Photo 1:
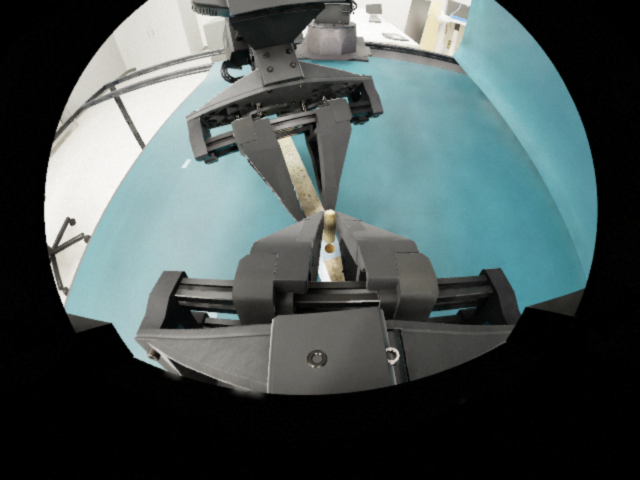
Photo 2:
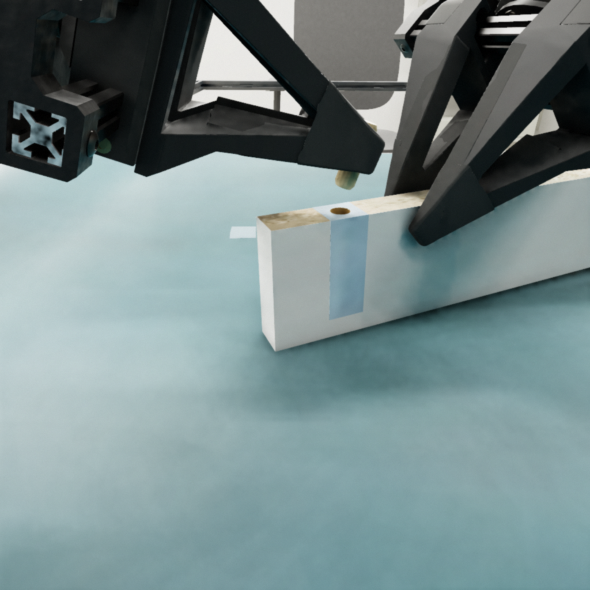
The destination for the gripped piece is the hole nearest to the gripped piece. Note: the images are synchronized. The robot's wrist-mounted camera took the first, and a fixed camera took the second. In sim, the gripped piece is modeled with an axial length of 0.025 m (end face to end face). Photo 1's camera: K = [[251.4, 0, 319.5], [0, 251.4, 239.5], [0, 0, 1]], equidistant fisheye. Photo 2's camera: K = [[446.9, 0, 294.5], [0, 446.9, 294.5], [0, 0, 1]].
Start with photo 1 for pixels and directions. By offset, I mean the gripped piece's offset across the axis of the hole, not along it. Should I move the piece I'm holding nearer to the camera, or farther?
I should move it nearer.
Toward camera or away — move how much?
0.7 mm toward the camera.
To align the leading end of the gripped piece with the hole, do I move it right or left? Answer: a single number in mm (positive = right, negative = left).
0.6
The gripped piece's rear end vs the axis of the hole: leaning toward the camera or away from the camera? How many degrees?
away, 18°
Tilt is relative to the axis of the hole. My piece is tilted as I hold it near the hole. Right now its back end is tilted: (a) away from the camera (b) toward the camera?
a
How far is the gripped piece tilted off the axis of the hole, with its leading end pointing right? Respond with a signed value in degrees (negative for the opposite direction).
0
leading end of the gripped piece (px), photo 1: [329, 241]
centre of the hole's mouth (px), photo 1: [329, 248]
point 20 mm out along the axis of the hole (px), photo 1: [330, 234]
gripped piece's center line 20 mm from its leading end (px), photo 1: [329, 218]
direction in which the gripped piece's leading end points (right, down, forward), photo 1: [0.00, 0.76, 0.65]
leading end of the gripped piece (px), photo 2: [343, 186]
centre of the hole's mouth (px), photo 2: [340, 211]
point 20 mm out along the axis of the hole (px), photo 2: [343, 159]
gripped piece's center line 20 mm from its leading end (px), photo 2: [363, 135]
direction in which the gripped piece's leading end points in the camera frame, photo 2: [-0.32, 0.82, 0.47]
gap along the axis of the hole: 9.7 mm
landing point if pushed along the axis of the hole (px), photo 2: [341, 210]
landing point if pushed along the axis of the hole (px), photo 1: [329, 247]
